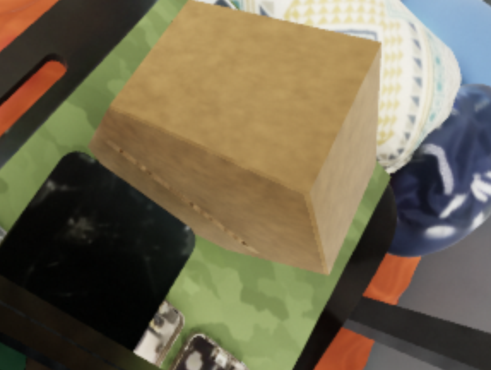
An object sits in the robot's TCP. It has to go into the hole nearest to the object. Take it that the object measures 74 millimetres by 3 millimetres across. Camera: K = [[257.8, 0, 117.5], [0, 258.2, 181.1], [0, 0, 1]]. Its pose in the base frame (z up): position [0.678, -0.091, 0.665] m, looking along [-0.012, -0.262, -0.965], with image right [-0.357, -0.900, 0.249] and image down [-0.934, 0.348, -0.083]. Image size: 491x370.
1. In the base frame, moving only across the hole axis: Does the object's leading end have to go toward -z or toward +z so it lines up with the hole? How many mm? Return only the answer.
4.6 mm +z

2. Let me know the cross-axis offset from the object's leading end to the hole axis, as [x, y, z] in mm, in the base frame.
[-15.8, -10.6, 4.6]

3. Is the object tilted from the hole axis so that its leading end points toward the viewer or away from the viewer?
toward

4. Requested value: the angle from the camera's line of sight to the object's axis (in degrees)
81

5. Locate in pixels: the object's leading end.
(139, 191)

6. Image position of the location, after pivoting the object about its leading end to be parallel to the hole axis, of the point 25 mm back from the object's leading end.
(109, 238)

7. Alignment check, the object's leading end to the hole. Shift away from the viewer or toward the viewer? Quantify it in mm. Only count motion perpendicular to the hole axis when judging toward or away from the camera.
Hard to tell from this view: somewhere between 4.0 mm toward and 8.0 mm away. I'd look again from closer, or from another side.

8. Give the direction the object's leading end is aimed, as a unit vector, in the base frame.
[0.57, -0.82, 0.07]

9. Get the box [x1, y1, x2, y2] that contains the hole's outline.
[117, 148, 249, 246]

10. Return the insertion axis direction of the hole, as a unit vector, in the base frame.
[0.55, -0.83, 0.00]

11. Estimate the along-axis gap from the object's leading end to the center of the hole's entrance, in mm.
8.5

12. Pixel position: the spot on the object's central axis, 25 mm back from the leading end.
(109, 238)

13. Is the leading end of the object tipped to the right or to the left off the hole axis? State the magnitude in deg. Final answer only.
0 degrees

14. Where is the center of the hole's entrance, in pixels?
(185, 200)

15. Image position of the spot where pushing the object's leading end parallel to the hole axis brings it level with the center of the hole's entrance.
(149, 176)

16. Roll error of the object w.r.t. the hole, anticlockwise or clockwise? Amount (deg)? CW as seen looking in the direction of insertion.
0 degrees

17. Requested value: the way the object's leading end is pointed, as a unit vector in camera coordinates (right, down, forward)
[0.55, -0.82, 0.14]

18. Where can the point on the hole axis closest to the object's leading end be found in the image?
(176, 215)
